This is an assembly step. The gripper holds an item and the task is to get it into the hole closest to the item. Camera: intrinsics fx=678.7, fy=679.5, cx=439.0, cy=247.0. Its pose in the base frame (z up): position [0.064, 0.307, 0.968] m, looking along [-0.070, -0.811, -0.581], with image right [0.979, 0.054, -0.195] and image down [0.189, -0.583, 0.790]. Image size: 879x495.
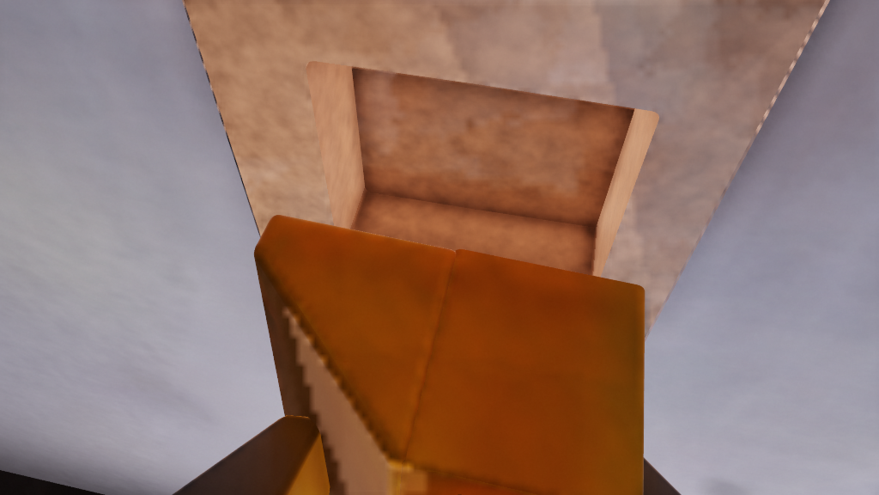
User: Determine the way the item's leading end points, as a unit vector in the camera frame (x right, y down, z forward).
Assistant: [0.20, -0.72, 0.67]
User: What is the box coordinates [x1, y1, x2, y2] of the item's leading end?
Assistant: [271, 207, 648, 458]
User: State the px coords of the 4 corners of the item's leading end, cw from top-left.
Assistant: [271, 207], [648, 284], [564, 458], [300, 399]
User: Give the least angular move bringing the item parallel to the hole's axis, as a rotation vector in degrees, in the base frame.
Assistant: [7, 1, 0]
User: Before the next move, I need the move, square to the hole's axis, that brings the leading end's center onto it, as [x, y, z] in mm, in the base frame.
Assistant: [-0.6, -1.8, 0.0]
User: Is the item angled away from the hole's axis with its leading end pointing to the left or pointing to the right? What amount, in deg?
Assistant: 1 degree right
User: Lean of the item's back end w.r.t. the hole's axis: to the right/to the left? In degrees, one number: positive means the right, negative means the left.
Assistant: -1
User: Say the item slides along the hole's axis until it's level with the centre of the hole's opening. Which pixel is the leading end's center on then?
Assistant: [475, 193]
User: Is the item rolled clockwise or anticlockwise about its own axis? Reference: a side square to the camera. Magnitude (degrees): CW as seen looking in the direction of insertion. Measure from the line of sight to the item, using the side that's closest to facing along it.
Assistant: 3 degrees anticlockwise
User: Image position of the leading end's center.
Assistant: [440, 352]
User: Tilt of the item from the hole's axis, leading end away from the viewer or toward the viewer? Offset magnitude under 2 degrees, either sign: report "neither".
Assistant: away
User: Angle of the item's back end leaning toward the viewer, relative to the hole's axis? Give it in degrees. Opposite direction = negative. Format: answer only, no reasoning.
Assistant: 6
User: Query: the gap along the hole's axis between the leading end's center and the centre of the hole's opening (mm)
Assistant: 21.4
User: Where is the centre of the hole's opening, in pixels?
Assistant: [469, 202]
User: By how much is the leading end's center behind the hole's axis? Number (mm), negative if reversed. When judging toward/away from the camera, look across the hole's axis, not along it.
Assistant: -1.9
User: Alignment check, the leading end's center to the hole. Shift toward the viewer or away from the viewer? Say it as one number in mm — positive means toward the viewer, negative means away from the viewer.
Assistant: -1.9
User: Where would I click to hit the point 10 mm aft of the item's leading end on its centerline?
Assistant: [418, 443]
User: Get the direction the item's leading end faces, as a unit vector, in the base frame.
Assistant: [0.01, -0.11, -0.99]
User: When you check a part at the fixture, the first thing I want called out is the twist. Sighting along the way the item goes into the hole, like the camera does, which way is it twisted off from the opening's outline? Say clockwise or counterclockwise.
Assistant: clockwise
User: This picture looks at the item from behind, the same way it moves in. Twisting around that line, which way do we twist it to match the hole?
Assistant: Counterclockwise.
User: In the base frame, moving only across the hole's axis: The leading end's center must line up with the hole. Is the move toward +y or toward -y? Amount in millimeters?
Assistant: 1.8 mm -y
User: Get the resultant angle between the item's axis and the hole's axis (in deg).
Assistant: 7
